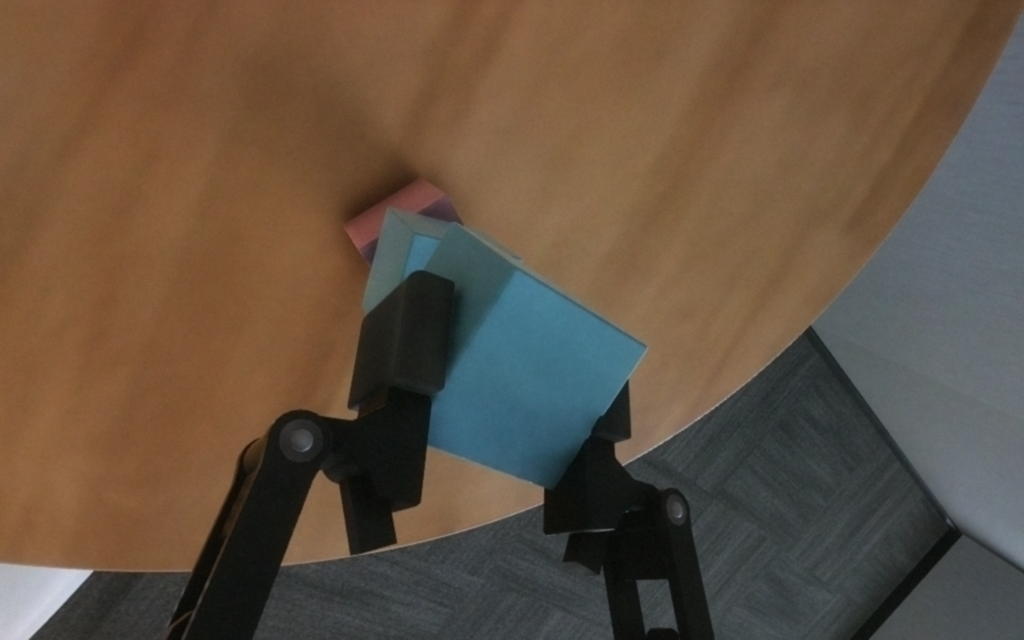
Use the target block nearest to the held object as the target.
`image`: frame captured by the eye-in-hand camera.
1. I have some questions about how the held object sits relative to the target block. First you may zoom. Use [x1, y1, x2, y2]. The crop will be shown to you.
[260, 80, 600, 420]
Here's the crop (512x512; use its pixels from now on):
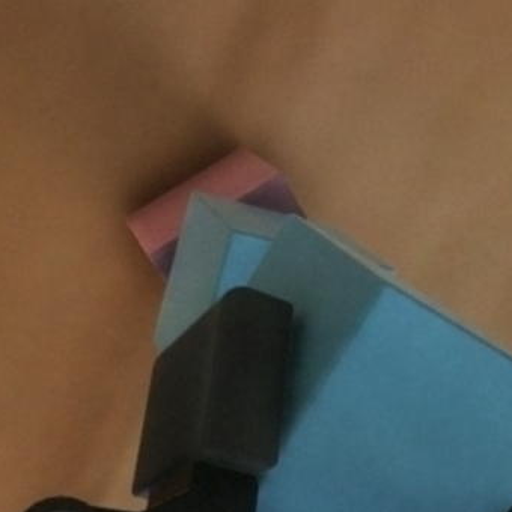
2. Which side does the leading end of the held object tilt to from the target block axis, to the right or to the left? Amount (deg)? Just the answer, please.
right, 1°
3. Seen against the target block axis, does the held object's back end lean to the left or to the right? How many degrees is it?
left, 1°
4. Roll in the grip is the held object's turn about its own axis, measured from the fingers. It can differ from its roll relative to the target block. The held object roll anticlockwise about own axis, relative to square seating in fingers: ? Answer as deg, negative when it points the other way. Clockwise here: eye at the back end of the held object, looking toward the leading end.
-8
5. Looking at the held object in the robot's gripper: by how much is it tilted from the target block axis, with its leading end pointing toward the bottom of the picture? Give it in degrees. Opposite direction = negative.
1
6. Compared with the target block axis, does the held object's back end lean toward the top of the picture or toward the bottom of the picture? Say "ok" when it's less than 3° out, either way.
ok
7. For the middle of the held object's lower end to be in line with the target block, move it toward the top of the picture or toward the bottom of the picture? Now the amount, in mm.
down, 8 mm
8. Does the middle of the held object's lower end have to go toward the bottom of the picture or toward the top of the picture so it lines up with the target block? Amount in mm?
down, 8 mm
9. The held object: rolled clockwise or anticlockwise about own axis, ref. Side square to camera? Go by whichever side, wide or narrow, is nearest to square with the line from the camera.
anticlockwise
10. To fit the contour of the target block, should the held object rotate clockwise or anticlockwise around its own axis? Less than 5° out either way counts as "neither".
anticlockwise
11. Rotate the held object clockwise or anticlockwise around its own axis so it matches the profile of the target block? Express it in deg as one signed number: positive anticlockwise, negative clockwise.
16
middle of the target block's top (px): (292, 335)
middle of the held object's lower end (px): (321, 362)
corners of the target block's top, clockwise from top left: (230, 228), (398, 268), (345, 426), (182, 404)
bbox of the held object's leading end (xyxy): [165, 210, 462, 492]
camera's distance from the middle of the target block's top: 14.5 cm
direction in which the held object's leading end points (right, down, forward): [-0.38, -0.36, 0.85]
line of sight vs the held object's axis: 29°
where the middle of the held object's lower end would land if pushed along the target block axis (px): (260, 294)
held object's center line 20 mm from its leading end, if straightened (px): (380, 428)
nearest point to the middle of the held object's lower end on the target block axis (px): (358, 408)
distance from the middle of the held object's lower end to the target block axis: 9 mm
